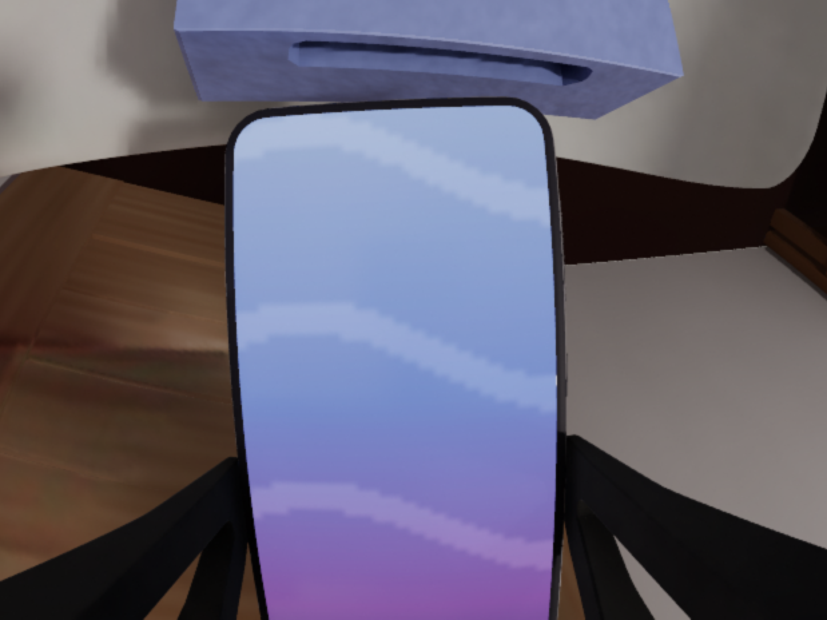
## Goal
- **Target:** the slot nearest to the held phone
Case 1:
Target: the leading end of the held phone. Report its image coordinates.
(387, 101)
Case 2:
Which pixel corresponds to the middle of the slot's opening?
(451, 62)
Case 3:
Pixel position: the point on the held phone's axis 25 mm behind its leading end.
(391, 218)
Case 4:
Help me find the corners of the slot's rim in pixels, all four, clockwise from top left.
(290, 40), (599, 69), (571, 87), (287, 66)
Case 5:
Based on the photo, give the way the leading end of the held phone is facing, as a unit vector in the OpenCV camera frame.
[-0.04, -1.00, 0.08]
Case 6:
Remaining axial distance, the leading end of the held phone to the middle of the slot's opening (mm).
12.3 mm
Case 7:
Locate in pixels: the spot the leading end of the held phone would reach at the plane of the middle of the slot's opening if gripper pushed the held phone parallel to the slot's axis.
(386, 50)
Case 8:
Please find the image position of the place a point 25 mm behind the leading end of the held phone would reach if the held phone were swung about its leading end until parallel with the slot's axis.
(391, 218)
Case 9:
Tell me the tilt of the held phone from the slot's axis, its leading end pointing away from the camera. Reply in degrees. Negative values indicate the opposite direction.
0
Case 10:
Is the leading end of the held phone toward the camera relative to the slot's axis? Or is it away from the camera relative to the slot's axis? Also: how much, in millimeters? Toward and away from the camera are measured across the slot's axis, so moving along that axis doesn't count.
8.8 mm toward
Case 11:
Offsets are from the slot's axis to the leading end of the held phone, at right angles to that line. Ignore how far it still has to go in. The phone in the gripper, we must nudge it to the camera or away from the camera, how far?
Away from the camera, 8.8 mm.
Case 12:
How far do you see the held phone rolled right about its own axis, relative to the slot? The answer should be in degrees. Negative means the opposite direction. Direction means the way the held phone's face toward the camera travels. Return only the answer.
-15
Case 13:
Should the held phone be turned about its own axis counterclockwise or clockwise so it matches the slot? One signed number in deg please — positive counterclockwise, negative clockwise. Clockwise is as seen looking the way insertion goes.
-15
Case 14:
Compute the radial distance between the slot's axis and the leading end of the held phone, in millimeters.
17.0
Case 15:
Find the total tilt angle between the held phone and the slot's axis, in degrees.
0
